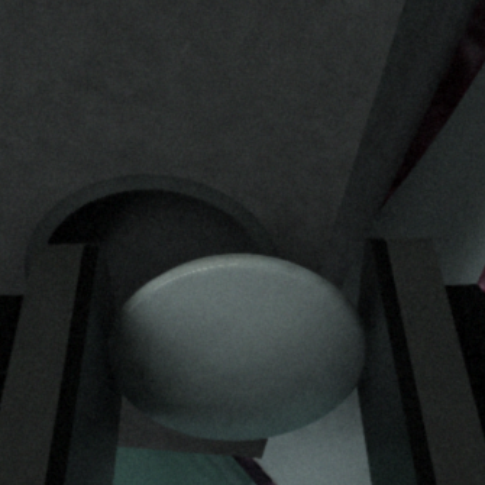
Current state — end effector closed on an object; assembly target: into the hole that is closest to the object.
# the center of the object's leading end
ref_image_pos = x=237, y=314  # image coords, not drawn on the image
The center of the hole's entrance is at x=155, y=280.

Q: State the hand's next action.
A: Shift the object 10.5 mm to the left and 10.1 mm away from the viewer. Then guide it straight in.
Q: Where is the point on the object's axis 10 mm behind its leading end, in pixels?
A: x=239, y=377
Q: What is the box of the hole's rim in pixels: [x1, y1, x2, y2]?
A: [41, 189, 265, 357]
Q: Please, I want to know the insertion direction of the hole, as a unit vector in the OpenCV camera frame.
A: [-0.07, -0.73, 0.68]
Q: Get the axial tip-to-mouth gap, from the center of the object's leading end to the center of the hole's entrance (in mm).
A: 17.0 mm
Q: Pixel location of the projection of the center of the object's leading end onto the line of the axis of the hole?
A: x=150, y=371
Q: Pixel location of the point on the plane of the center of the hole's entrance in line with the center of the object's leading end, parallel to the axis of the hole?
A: x=234, y=224
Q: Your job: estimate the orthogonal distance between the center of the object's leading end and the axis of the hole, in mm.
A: 14.5 mm
